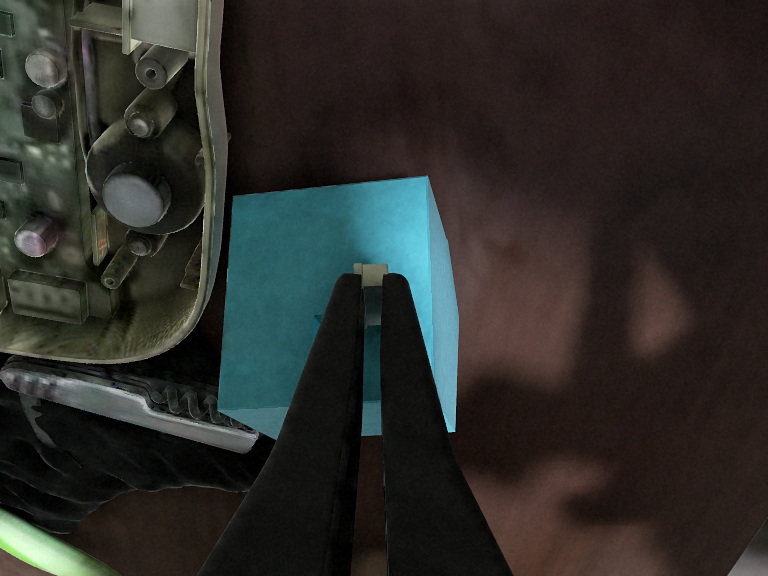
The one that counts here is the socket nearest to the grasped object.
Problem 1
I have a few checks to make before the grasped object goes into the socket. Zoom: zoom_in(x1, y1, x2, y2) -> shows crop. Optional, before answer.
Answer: zoom_in(240, 160, 530, 450)
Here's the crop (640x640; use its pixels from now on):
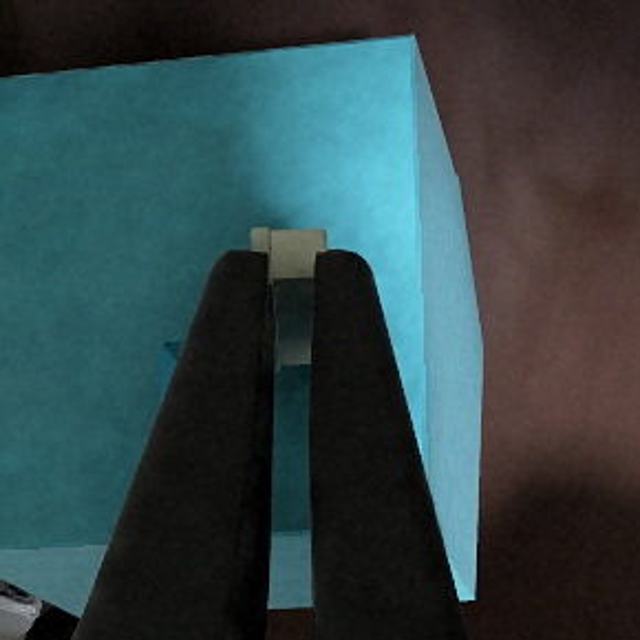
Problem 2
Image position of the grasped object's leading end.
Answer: (295, 346)
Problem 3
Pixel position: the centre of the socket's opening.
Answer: (216, 388)
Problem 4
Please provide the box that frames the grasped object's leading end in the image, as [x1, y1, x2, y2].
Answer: [261, 320, 329, 373]
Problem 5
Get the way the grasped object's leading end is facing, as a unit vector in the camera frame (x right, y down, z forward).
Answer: [0.00, 0.37, 0.93]
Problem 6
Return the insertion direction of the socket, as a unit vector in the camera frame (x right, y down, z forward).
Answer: [0.20, 0.35, 0.92]
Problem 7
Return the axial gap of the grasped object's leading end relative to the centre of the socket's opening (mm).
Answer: 14
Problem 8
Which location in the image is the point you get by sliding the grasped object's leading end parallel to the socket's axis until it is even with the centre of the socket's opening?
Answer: (329, 397)
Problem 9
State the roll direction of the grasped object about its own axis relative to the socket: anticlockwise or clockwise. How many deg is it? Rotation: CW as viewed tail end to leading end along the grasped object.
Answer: 3° anticlockwise
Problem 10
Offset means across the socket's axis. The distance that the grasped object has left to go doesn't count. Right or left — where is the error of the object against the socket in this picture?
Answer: Right
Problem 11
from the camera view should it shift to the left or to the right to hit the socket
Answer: to the left
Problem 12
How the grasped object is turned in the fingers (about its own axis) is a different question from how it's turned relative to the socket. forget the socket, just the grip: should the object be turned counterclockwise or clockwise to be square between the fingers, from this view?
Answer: clockwise
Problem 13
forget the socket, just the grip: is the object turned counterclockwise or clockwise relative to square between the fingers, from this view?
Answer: counterclockwise
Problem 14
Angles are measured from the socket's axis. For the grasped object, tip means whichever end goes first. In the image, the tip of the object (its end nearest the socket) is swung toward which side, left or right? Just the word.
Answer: left
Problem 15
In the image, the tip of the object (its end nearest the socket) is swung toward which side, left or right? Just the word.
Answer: left
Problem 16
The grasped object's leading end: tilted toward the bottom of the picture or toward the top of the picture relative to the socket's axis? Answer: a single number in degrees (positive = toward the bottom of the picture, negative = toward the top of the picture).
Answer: 1
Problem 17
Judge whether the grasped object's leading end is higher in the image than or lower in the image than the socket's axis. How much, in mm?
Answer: 1 mm lower
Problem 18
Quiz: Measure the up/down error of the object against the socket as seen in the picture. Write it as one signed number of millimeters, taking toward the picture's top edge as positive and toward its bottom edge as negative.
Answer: -1 mm
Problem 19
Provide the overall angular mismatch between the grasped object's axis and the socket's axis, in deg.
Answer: 11
